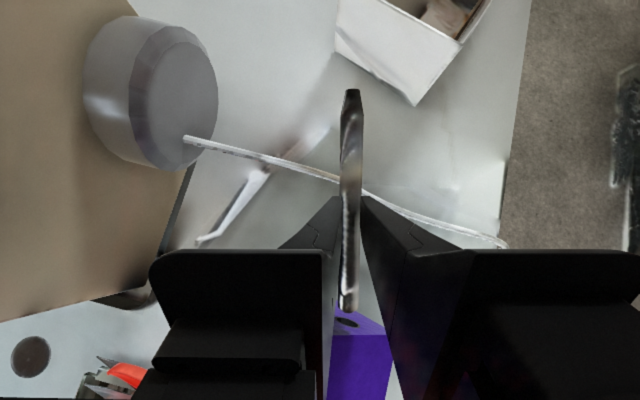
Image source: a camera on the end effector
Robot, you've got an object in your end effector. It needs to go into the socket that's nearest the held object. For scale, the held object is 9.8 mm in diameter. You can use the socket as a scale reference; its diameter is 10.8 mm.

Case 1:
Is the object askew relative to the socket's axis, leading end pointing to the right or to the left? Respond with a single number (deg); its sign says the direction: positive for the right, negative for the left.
11

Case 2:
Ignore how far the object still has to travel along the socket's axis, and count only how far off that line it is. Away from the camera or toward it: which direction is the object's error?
Toward the camera.

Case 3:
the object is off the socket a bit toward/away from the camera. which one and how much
toward, 5.0 mm

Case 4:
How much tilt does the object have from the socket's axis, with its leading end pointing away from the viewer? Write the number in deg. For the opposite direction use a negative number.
21
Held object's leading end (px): [347, 309]
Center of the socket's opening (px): [347, 322]
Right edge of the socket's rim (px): [358, 325]
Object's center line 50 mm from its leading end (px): [350, 209]
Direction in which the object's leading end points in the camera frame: [0.00, 0.99, 0.16]
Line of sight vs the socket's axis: 75°

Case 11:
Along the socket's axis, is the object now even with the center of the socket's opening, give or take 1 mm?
No
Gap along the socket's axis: 6.9 mm
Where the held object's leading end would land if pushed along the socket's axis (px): [344, 324]
